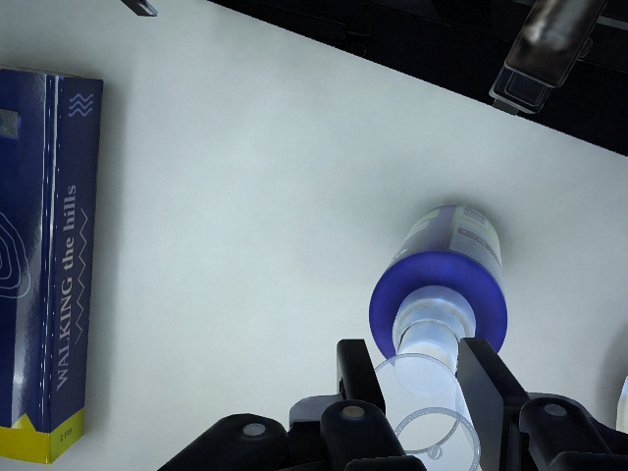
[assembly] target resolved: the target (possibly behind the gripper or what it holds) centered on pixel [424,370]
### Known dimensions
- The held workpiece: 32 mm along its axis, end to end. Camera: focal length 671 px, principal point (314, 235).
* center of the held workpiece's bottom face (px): (411, 403)
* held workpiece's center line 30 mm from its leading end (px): (433, 449)
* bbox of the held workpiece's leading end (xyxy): [359, 352, 462, 453]
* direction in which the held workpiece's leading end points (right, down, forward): [-0.01, -0.07, 1.00]
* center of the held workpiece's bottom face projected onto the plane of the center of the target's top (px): (421, 363)
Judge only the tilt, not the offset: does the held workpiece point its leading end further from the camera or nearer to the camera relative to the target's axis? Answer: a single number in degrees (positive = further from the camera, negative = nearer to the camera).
9
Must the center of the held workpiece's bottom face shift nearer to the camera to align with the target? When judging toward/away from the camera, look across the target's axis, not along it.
no
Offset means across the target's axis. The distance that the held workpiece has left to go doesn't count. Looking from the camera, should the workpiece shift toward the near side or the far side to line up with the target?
Far side
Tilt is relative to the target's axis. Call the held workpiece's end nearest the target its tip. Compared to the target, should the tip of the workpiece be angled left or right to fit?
Right.
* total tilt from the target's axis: 16°
